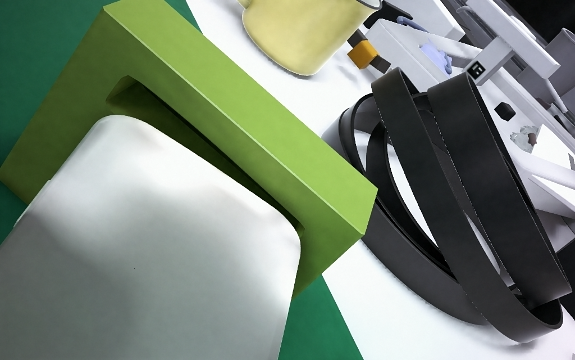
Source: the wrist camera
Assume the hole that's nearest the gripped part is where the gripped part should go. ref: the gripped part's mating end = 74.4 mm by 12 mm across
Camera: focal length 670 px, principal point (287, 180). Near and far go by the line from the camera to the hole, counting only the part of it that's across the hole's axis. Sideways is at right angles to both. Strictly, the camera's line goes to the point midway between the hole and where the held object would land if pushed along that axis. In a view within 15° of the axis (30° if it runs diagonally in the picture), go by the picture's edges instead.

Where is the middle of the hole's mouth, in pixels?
(206, 165)

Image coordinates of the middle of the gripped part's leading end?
(206, 175)

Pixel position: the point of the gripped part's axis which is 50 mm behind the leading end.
(158, 285)

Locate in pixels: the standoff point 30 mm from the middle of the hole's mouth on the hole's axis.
(170, 205)

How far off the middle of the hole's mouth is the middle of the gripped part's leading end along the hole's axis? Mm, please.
8.8 mm

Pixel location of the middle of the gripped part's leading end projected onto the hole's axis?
(196, 176)

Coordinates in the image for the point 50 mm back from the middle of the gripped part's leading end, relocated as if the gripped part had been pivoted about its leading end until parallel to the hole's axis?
(137, 253)

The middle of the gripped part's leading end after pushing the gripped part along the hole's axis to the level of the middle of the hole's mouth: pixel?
(215, 164)

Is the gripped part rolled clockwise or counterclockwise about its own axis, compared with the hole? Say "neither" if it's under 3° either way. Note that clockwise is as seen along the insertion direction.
neither

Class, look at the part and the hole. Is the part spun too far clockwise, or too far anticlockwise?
anticlockwise

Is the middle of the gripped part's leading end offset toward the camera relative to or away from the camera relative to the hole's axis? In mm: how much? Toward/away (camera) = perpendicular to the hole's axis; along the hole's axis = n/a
Toward, 2.7 mm

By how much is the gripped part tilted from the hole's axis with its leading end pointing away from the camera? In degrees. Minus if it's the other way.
-5

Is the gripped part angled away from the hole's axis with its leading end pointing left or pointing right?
Left
